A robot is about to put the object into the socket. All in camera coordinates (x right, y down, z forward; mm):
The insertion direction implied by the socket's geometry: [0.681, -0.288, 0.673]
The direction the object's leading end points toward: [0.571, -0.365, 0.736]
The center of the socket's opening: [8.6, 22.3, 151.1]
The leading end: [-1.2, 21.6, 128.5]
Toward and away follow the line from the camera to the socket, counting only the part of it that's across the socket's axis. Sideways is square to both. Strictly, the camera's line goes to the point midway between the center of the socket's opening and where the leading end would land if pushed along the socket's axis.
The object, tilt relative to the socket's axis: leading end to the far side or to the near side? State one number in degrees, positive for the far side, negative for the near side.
4
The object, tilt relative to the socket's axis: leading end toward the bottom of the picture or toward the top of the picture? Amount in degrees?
8° up
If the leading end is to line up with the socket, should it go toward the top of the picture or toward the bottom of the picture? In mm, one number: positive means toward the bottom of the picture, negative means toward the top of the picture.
2.2
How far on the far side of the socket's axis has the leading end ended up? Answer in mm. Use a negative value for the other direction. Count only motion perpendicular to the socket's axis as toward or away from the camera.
-11.5
